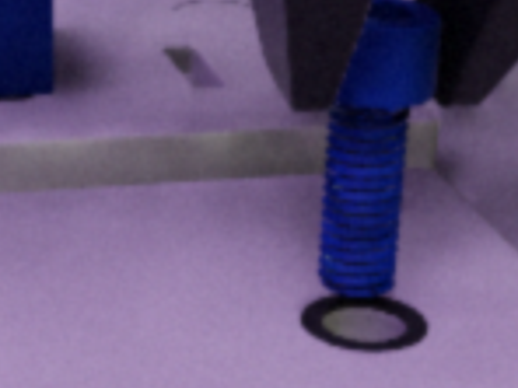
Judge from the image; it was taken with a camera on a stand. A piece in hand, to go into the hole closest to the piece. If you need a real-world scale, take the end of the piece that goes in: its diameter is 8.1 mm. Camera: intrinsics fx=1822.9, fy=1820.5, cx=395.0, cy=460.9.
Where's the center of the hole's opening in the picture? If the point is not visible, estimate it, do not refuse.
[364, 321]
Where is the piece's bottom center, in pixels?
[355, 281]
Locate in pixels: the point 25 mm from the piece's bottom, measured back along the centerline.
[374, 43]
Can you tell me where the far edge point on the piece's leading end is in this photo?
[357, 266]
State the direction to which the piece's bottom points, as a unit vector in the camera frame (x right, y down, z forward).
[-0.08, 0.88, 0.47]
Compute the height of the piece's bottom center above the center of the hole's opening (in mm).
1.6 mm
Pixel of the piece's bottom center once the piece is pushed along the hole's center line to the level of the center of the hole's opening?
[354, 295]
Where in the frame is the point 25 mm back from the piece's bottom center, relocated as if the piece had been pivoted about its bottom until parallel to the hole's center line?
[375, 47]
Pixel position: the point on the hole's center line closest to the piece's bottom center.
[365, 307]
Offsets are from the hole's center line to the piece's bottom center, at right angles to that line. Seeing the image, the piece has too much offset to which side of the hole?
The left
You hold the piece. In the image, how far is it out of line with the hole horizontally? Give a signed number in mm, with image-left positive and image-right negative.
+1.2 mm
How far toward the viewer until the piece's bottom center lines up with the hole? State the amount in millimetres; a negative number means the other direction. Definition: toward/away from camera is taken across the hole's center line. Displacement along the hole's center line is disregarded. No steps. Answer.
+6.1
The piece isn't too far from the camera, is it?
Yes, it is.
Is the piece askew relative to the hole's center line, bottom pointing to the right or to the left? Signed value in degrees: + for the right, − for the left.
0
